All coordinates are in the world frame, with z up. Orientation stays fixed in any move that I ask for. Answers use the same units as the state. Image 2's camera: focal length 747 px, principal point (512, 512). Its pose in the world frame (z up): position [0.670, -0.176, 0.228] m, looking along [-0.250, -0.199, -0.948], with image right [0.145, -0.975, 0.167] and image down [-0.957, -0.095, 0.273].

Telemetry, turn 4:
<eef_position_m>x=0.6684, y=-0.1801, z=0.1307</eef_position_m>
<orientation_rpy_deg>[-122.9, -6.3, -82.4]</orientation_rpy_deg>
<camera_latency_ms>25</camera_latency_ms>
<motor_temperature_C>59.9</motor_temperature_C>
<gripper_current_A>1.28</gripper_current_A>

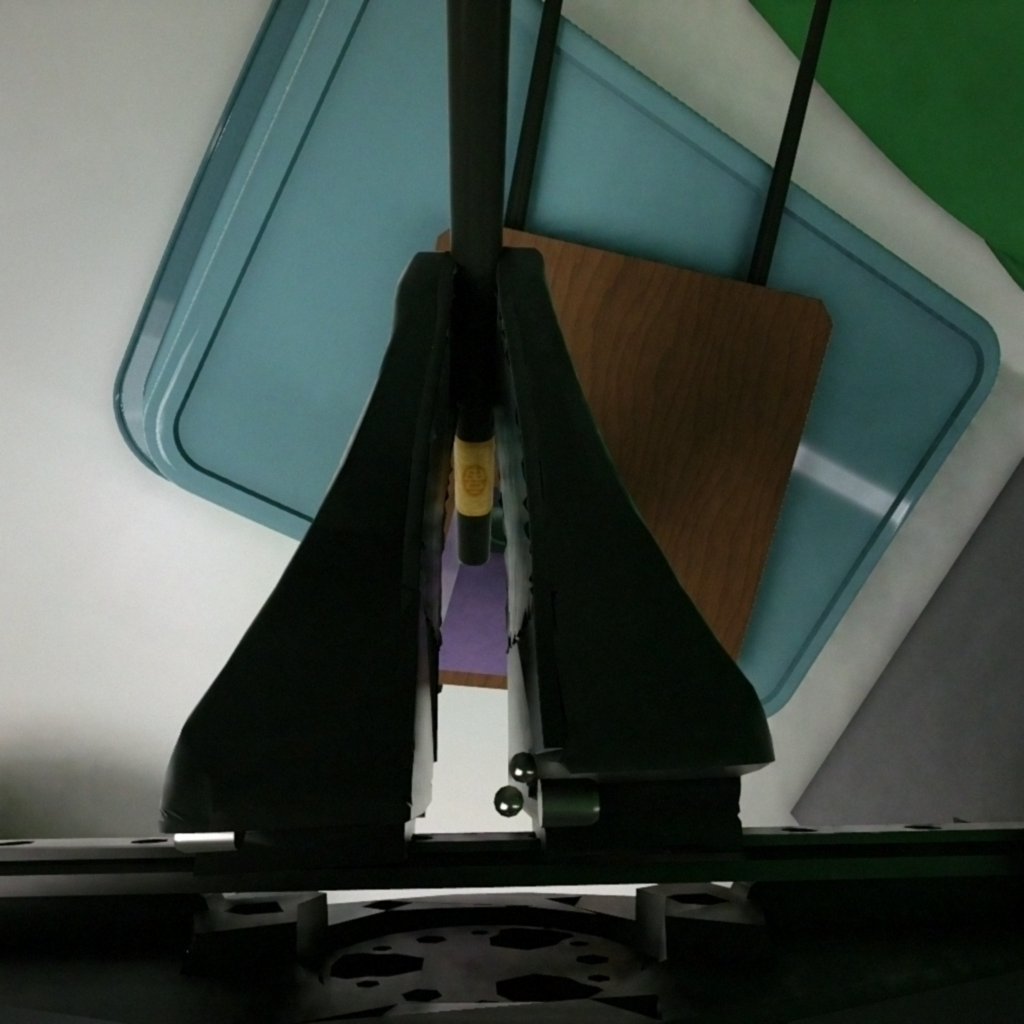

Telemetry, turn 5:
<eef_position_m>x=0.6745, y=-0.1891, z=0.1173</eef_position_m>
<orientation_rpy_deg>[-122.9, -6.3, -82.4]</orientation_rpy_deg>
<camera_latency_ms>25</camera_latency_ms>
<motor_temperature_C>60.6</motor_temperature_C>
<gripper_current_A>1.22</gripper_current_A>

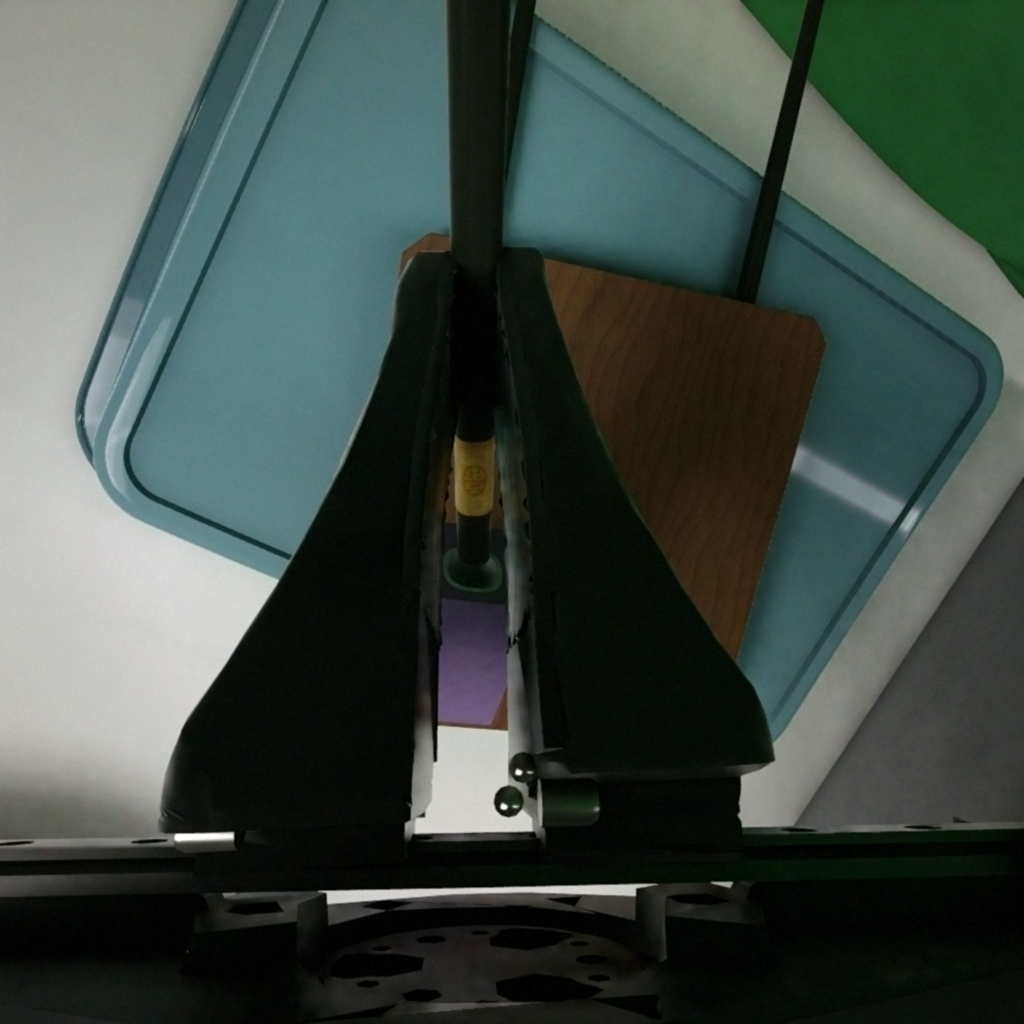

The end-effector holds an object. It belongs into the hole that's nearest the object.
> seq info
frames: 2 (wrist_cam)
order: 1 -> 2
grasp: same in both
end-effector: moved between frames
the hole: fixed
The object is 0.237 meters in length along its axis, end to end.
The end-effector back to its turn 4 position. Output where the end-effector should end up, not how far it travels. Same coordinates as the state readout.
x=0.6684, y=-0.1801, z=0.1307

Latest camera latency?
25 ms

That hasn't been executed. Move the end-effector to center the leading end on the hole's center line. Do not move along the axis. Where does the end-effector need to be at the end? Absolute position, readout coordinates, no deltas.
x=0.6738, y=-0.1894, z=0.1187

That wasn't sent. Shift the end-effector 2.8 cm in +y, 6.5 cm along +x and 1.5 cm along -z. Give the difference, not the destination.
x=0.0650, y=0.0280, z=-0.0150
